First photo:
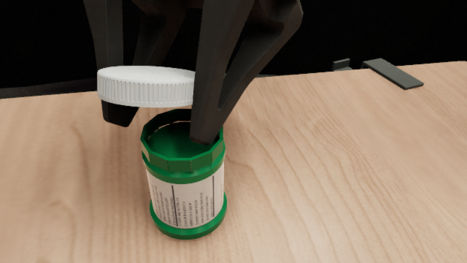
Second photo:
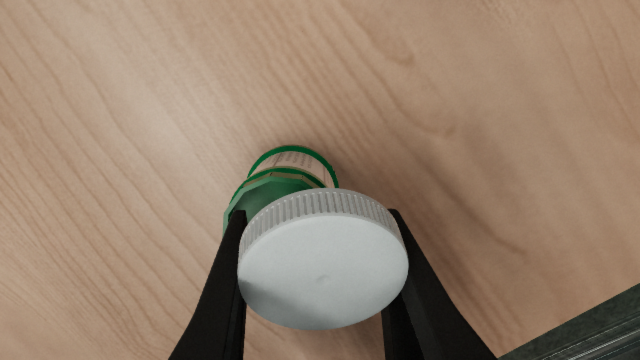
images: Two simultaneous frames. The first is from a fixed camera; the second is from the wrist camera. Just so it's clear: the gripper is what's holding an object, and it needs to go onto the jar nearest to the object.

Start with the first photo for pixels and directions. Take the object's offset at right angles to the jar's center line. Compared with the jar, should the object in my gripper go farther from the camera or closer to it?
It should go closer to the camera.

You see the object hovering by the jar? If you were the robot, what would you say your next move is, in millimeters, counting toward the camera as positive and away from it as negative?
+5.7 mm

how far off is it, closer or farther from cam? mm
farther, 5.7 mm

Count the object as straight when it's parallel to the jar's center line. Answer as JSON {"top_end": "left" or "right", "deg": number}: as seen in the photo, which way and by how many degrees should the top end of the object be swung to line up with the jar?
{"top_end": "left", "deg": 8}

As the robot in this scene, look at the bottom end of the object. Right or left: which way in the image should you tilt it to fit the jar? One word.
right

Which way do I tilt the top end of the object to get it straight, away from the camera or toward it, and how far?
Toward the camera, 21 degrees

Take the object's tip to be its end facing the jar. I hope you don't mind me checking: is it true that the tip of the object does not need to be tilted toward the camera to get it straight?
Yes

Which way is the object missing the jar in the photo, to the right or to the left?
It's missing it to the left.

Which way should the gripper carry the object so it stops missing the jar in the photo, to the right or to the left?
It should carry it to the right.

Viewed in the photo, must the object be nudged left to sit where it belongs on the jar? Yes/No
No
